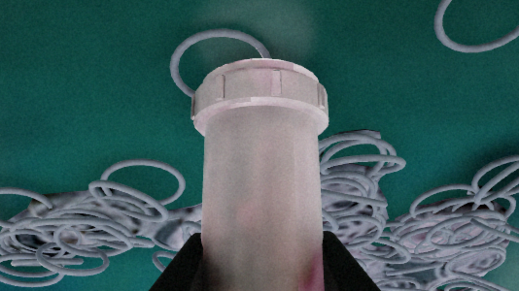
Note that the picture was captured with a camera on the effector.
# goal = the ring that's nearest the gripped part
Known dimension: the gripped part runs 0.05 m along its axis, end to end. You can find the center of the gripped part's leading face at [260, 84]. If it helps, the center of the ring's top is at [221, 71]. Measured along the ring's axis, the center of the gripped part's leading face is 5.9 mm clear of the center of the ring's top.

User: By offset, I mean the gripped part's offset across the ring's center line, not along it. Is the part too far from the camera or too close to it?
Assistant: Too close to the camera, by 0.8 mm.

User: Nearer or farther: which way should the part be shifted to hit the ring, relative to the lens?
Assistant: Farther

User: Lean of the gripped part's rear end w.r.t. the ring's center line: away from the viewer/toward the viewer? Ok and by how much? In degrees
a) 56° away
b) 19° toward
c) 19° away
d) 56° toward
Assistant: c

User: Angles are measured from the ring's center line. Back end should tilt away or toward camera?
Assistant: toward

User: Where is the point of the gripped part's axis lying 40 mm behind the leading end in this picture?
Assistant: [262, 265]

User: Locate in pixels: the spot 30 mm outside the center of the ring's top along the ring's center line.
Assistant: [224, 176]

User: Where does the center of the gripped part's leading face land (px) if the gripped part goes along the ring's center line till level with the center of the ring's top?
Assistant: [259, 67]

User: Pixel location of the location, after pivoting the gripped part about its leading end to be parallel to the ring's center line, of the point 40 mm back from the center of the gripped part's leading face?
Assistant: [275, 244]

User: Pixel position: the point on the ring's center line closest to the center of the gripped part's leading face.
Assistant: [222, 89]
